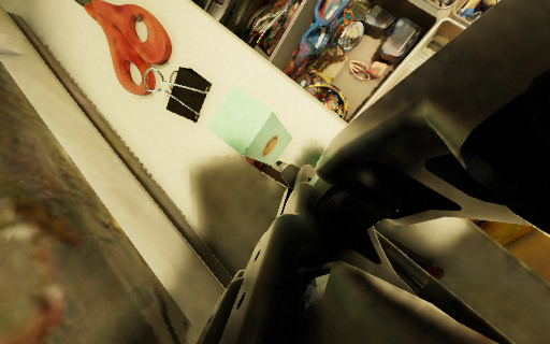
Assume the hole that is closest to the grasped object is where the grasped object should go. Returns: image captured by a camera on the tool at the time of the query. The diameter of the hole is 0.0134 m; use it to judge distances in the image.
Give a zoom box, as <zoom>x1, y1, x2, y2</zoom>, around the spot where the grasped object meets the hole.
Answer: <zoom>210, 100, 320, 210</zoom>
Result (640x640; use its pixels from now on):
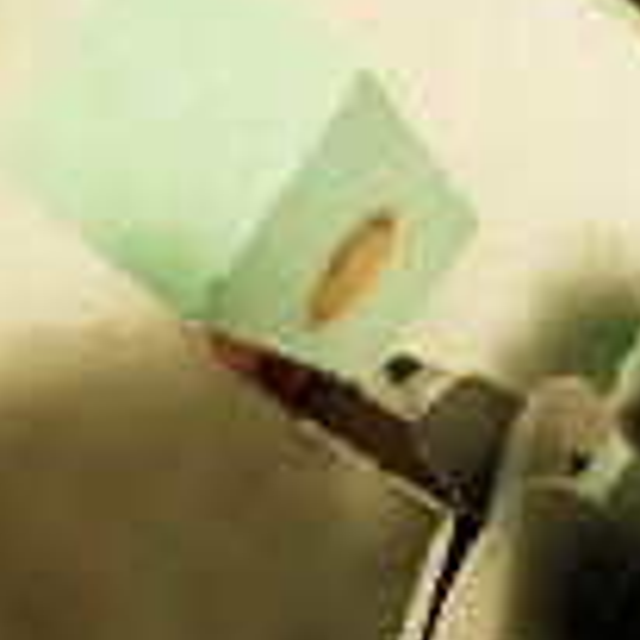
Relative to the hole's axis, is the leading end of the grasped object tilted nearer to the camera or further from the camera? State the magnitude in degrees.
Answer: 10 degrees further
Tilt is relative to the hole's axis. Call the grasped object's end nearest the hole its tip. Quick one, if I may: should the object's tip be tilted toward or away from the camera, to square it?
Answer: Toward
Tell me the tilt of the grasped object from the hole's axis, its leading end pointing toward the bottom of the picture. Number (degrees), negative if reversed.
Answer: -4
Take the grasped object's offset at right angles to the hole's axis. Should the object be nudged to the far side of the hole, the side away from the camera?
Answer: Yes
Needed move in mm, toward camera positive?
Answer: -5 mm
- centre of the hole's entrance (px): [352, 268]
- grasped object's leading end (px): [392, 361]
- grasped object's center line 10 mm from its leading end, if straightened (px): [471, 419]
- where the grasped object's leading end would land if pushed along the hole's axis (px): [310, 301]
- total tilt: 11 degrees
